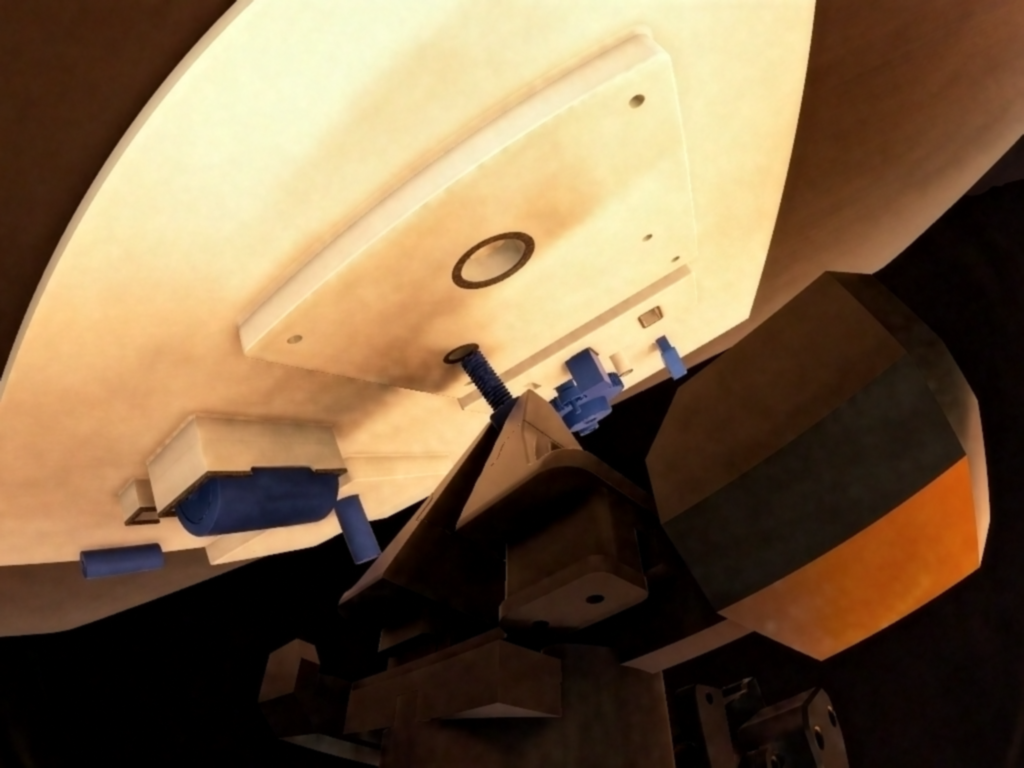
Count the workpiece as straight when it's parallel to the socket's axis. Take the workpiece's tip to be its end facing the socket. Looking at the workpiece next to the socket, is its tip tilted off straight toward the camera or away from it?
Its tip is tilted off toward the camera.
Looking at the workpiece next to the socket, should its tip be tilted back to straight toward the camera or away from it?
Its tip should be tilted back away from the camera.
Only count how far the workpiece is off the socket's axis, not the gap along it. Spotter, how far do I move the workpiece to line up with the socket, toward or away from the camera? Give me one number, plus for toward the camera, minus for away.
+2 mm
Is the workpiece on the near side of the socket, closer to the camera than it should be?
No
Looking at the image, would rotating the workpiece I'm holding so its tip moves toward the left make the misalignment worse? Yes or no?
Yes
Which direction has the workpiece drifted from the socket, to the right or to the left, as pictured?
It has drifted to the right.
